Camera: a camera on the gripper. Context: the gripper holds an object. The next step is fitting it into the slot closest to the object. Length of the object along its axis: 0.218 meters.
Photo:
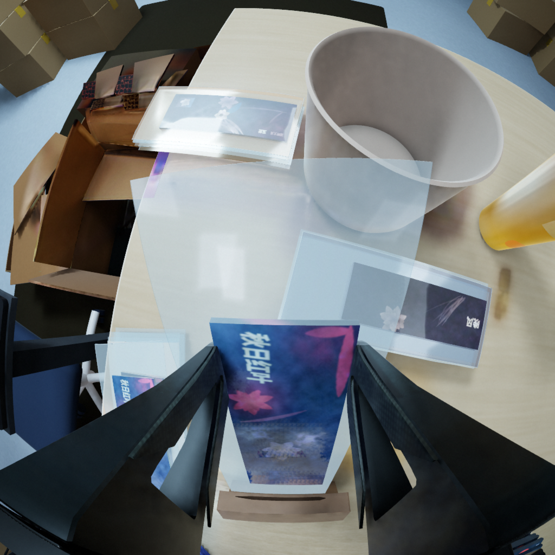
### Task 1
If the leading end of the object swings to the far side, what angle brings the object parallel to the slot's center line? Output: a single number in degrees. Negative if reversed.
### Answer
0
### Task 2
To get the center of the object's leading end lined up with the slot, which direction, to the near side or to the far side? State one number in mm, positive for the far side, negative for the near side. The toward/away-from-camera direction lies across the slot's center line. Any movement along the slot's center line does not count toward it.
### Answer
1
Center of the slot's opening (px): [280, 499]
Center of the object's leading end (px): [278, 493]
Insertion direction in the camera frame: [0.00, 0.88, 0.47]
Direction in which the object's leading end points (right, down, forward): [0.00, 0.88, 0.48]
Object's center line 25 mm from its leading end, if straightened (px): [278, 483]
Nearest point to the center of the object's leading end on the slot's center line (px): [280, 492]
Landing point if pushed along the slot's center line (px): [278, 500]
